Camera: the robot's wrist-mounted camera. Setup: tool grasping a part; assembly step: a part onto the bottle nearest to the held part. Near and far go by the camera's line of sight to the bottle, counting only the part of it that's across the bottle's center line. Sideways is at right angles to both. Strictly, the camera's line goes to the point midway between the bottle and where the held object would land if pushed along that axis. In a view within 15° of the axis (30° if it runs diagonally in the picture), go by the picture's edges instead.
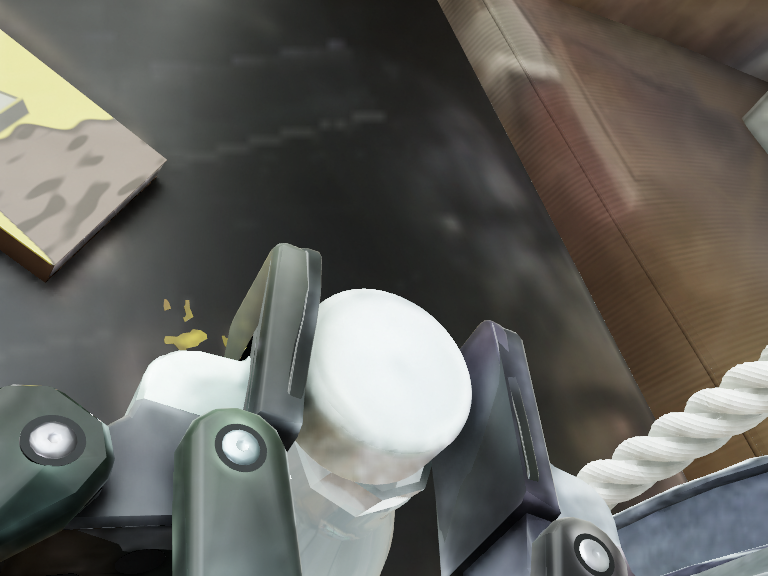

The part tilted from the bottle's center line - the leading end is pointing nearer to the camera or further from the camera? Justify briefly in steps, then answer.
Leading end at (360, 399)
10 mm back along its center line: (386, 369)
If it were straight, that would be at (394, 372)
The difference has a component of 4.0 px nearer to the camera
At about 4.53 px/mm, that's 4.0 / 4.53 = 0.9 mm
Its back end leans asin(0.9 / 10) = 5° that way, so its leading end points further from the camera
So: further

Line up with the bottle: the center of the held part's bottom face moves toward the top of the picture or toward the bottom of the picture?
down

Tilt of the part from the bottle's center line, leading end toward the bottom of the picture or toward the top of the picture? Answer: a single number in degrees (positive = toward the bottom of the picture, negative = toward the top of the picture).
6

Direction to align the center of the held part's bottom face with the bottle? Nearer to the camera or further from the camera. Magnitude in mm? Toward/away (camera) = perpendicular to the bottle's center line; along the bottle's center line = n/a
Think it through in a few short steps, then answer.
Leading end at (360, 399), bottle at (379, 430)
Gap along the axis ≈ 3.8 mm
Pushed straight on, it lands at (348, 409)
Its miss has a component of 12.8 px nearer to the camera
Scale that way ≈ 4.47 px/mm
Offset = 12.8 / 4.47 = 2.9 mm
So: further, 2.9 mm

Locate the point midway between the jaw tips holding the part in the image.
(379, 325)

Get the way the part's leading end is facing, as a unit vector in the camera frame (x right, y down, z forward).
[-0.43, 0.57, 0.70]
